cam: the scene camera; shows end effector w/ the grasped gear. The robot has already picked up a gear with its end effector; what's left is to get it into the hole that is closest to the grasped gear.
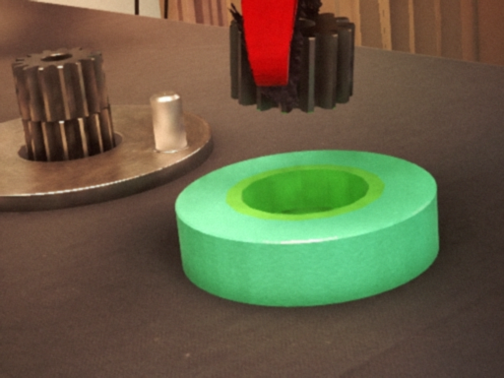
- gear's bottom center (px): x=291, y=94
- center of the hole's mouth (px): x=304, y=190
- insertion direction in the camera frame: [0.09, 0.94, 0.34]
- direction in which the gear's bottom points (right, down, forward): [0.00, 0.93, 0.38]
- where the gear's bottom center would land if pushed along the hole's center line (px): x=299, y=190
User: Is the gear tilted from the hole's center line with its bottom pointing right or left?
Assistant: left
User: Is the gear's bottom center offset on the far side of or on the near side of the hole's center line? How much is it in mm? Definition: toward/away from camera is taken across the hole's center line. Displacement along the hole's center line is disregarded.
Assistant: far side, 0.1 mm
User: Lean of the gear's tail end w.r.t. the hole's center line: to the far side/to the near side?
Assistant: near side
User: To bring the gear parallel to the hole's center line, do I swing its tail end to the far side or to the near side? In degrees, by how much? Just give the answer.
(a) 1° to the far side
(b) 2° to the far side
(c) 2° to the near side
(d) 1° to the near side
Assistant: b
